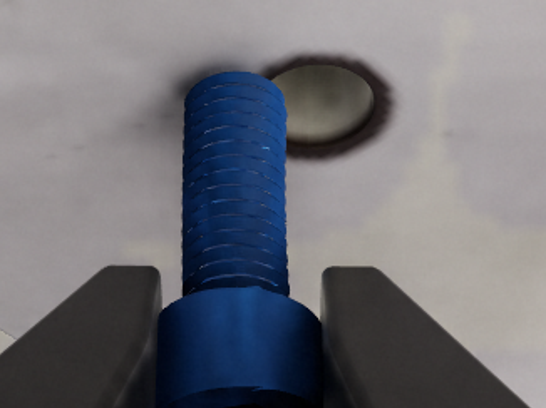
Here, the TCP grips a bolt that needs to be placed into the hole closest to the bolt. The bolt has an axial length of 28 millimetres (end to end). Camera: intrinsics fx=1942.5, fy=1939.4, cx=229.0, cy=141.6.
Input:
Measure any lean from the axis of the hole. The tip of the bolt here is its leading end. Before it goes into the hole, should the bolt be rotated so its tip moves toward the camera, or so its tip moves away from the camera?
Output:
It should be rotated so its tip moves away from the camera.
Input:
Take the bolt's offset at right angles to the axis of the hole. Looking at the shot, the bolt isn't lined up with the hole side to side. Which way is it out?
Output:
Left
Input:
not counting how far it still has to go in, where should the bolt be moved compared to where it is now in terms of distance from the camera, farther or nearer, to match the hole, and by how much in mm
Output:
farther, 2.0 mm
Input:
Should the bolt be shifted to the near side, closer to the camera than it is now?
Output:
No
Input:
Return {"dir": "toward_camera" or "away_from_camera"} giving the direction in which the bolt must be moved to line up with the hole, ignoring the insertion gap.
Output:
{"dir": "away_from_camera"}
